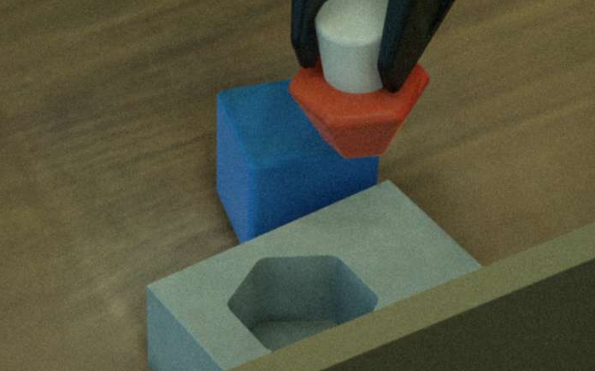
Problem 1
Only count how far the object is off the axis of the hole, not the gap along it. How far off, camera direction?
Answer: 24.8 mm too far from the camera.

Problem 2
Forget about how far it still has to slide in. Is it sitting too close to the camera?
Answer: No

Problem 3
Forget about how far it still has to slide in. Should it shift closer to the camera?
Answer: Yes

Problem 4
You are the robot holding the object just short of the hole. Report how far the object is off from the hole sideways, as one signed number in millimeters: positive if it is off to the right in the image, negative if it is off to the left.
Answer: +10.2 mm

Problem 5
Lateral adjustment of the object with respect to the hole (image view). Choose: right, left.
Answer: Left

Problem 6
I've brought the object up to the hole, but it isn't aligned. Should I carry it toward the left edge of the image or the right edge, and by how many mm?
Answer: The left edge, 10.2 mm

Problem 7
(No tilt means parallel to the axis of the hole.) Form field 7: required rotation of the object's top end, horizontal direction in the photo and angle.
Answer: Right, 3.8°

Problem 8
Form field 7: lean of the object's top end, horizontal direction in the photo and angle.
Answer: Left, 3.8°

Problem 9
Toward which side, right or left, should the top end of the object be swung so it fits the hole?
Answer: right

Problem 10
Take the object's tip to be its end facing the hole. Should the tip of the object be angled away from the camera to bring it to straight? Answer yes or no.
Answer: no

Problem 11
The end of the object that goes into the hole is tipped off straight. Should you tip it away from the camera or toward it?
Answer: toward
